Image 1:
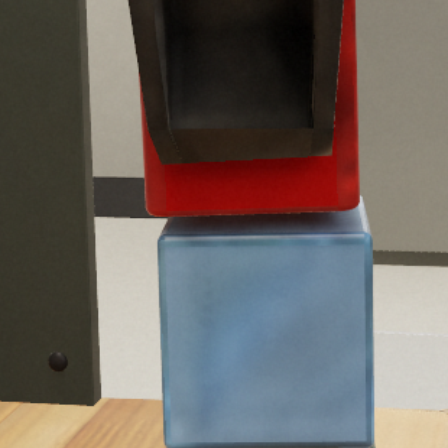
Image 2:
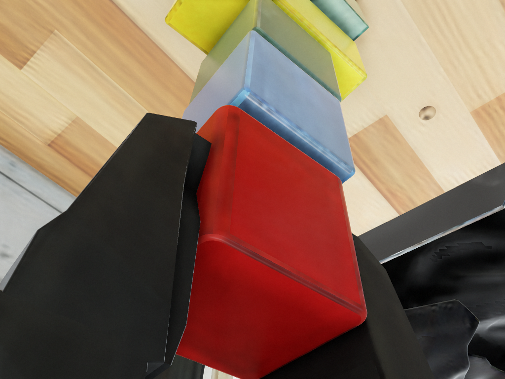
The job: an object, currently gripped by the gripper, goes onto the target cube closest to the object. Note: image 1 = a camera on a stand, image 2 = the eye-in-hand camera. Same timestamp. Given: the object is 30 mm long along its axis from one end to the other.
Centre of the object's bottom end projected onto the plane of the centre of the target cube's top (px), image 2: (243, 179)
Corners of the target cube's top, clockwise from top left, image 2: (244, 86), (359, 174), (265, 247), (157, 184)
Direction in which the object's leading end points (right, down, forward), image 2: [0.03, -0.67, 0.75]
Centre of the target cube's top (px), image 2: (256, 179)
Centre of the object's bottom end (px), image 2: (243, 188)
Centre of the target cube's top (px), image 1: (267, 213)
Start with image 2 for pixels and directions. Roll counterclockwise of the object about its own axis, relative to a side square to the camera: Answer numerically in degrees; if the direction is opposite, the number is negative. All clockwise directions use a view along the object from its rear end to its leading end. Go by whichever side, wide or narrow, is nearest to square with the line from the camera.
-35
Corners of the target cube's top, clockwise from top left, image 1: (175, 194), (365, 192), (373, 234), (154, 236)
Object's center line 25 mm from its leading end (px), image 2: (235, 294)
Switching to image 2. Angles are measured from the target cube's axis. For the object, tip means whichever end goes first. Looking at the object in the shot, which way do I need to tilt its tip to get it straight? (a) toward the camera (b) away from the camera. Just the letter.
b
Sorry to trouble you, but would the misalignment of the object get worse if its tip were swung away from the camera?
No
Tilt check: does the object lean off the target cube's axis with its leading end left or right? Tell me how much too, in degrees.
Left, 1°
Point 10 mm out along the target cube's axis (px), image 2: (254, 213)
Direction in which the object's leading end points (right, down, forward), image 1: [0.03, 0.98, 0.19]
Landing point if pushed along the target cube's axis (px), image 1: (255, 210)
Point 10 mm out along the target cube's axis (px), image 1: (266, 143)
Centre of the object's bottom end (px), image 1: (255, 192)
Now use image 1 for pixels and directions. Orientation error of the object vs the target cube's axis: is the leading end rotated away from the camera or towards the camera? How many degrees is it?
Away, 1°
